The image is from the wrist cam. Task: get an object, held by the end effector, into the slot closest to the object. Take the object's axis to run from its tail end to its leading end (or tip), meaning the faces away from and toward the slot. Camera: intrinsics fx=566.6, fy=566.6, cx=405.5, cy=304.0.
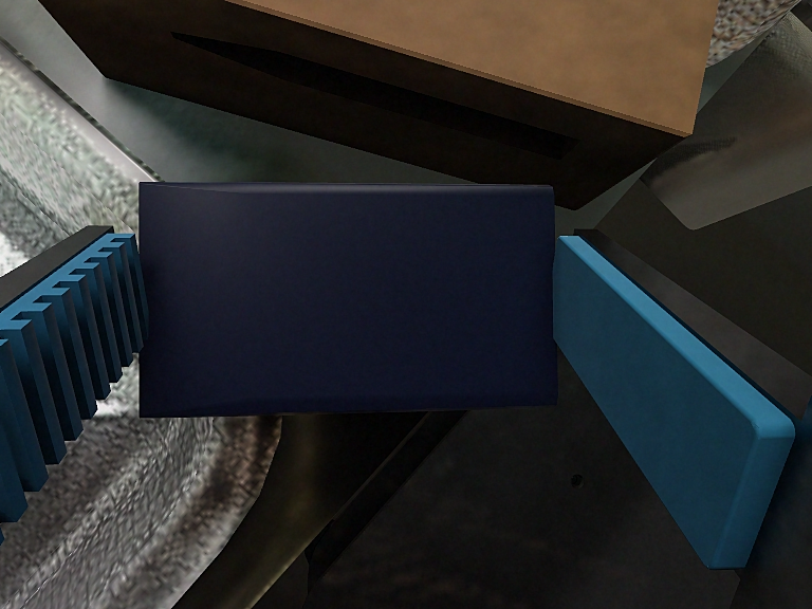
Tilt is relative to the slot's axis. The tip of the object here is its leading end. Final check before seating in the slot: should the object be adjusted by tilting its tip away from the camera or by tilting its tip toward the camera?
It should be adjusted by tilting its tip 3° away from the camera.
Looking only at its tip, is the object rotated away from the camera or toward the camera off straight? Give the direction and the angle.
Toward the camera, 3°
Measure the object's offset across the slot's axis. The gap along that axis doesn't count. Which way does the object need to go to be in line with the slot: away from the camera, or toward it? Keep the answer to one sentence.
It needs to go away from the camera.
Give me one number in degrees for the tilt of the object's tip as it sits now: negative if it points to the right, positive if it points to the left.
+16°
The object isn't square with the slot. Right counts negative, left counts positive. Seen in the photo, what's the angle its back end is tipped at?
-16°
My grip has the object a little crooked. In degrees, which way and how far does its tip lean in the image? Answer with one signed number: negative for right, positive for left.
16°
